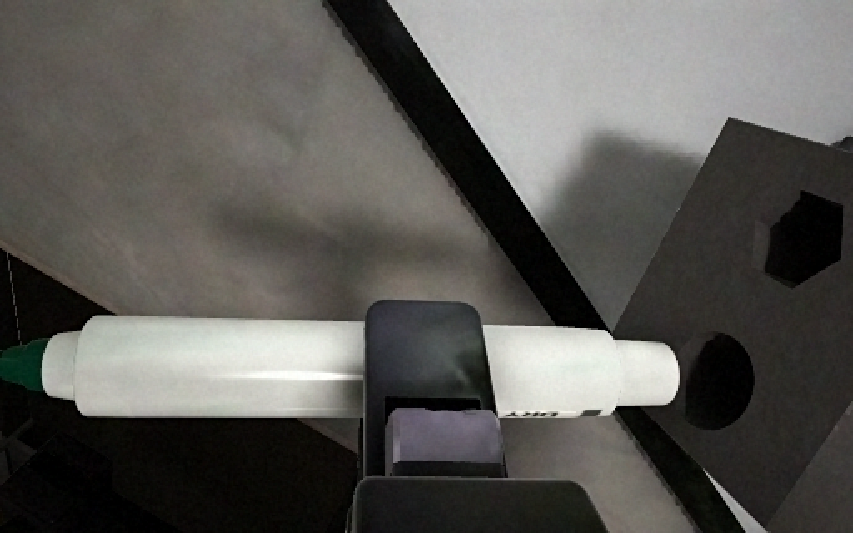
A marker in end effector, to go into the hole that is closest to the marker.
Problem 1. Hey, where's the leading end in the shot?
(664, 373)
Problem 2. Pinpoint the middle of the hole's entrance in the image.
(709, 380)
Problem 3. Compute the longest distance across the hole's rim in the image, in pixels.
98 px
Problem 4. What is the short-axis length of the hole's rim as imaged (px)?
84 px
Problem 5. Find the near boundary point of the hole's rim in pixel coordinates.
(753, 390)
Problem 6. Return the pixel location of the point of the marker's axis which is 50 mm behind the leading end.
(433, 370)
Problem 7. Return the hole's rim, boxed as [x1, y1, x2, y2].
[669, 331, 753, 430]
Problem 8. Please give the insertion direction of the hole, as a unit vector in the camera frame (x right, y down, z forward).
[0.87, 0.24, 0.43]
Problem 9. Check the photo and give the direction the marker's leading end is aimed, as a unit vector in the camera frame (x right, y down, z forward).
[0.99, 0.04, 0.16]
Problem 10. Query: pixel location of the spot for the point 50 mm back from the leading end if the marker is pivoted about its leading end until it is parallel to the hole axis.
(467, 328)
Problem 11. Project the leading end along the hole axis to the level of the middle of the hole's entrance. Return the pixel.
(709, 383)
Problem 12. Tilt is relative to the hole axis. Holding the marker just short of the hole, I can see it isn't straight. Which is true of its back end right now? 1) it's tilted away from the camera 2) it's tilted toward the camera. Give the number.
1
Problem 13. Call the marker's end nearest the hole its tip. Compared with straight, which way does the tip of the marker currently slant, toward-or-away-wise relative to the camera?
Toward the camera
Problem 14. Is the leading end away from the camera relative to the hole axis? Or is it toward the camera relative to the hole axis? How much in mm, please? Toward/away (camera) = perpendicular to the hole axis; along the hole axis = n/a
Toward, 0.2 mm
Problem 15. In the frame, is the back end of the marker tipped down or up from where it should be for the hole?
down
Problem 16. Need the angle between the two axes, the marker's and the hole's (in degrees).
21°
